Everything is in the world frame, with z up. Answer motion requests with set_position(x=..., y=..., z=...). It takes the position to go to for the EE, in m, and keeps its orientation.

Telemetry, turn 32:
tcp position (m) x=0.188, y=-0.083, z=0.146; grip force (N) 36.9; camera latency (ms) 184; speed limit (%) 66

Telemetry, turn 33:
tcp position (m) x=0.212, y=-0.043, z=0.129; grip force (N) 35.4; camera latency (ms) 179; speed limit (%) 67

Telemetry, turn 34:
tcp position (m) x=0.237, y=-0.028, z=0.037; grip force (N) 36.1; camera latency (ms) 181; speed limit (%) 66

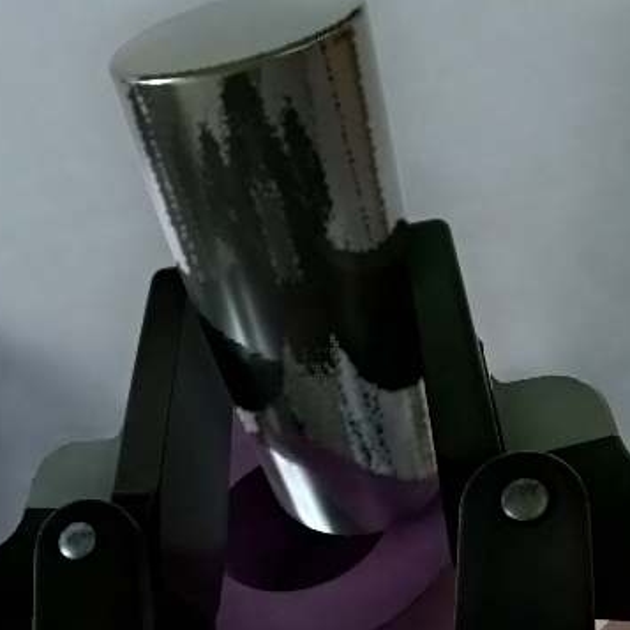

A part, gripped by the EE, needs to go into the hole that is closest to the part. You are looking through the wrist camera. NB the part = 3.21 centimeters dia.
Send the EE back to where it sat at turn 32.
set_position(x=0.188, y=-0.083, z=0.146)
